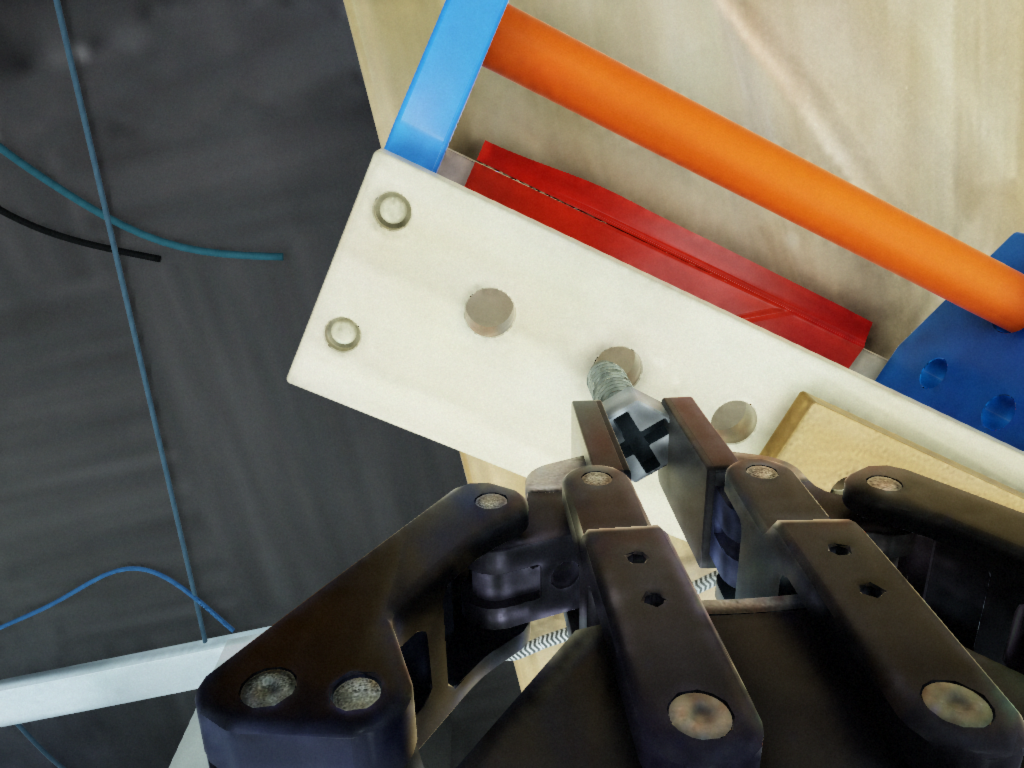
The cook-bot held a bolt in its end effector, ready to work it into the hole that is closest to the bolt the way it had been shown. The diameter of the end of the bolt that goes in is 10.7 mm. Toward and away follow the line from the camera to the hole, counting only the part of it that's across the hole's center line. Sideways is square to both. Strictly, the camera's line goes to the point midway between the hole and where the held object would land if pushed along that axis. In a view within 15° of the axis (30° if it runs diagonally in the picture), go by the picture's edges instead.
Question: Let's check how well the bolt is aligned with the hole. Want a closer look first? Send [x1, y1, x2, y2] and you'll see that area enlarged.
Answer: [560, 290, 720, 450]
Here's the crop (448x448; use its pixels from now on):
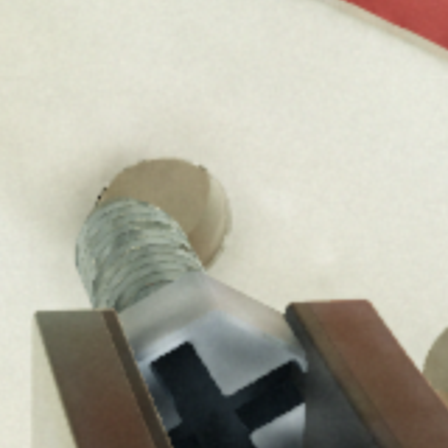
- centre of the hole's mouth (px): [161, 224]
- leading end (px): [118, 228]
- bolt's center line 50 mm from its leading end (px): [212, 422]
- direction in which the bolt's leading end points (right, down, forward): [-0.03, -0.32, 0.95]
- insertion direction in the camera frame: [-0.04, -0.36, 0.93]
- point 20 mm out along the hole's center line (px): [198, 297]
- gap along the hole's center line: 0.18 cm
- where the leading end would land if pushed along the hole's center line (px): [115, 222]
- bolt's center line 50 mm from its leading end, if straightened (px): [217, 445]
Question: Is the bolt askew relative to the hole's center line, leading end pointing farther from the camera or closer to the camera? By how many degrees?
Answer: farther, 2°
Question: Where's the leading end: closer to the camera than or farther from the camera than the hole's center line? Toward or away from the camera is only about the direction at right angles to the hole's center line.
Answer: closer
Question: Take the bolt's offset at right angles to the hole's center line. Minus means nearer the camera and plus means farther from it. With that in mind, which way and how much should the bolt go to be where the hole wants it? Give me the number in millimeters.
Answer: +2.3 mm
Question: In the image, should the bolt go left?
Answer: No
